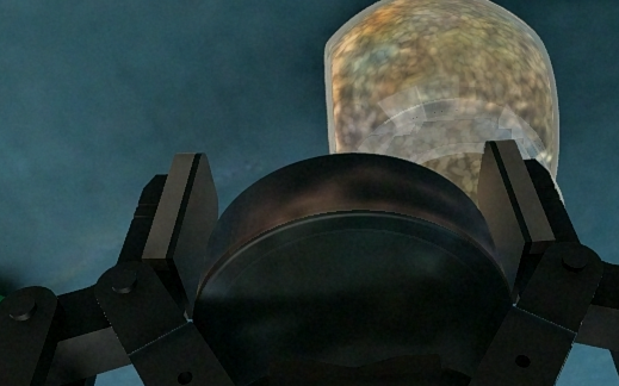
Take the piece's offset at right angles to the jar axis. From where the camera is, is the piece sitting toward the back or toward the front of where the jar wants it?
front

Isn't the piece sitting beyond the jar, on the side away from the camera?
No

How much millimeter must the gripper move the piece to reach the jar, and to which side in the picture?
28 mm to the right

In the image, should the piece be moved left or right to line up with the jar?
Right
